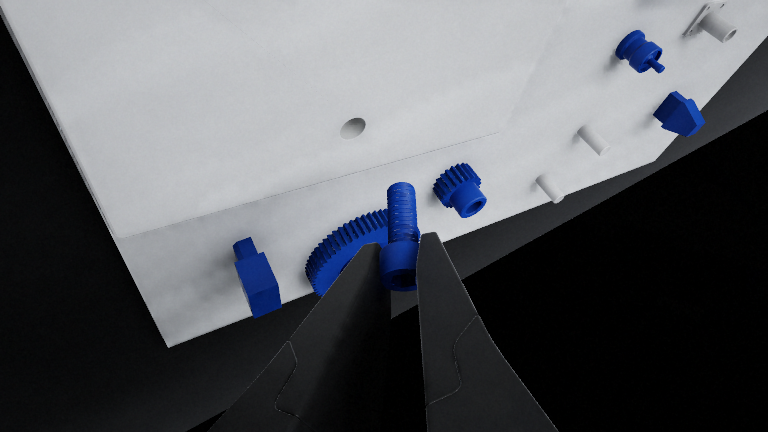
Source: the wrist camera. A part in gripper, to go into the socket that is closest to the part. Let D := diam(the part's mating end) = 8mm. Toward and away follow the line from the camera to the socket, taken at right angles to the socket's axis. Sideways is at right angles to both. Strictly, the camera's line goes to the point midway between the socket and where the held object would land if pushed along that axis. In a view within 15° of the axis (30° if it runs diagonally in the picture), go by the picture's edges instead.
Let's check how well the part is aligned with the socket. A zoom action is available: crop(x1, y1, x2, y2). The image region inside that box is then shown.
crop(280, 90, 550, 360)
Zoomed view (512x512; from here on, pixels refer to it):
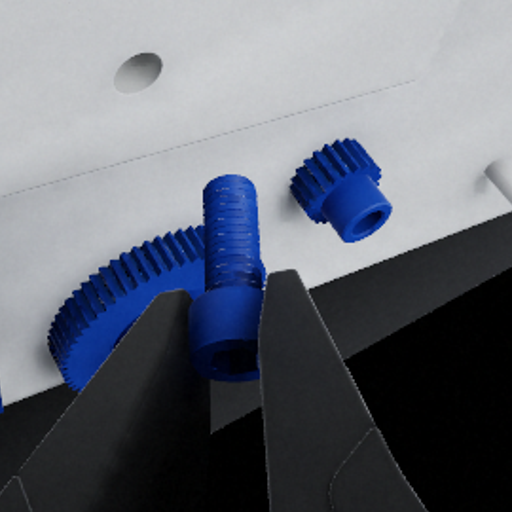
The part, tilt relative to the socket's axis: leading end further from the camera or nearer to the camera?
further
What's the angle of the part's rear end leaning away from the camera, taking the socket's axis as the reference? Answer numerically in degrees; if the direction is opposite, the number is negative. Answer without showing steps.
-13
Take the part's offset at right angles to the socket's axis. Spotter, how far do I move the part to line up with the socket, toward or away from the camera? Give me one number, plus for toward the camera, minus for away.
-4.7 mm
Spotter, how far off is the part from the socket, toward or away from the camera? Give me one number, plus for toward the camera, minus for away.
+4.7 mm
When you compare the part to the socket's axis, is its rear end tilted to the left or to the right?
left
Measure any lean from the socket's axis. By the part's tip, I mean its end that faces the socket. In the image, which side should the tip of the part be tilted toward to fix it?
Left
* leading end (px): (229, 191)
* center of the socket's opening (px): (138, 74)
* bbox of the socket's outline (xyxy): [114, 53, 161, 94]
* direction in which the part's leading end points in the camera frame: [-0.01, -0.82, 0.58]
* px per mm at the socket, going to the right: 5.9
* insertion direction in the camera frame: [-0.47, -0.75, 0.47]
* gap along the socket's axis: 3.16 cm
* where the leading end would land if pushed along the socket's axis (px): (136, 53)
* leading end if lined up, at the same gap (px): (229, 210)
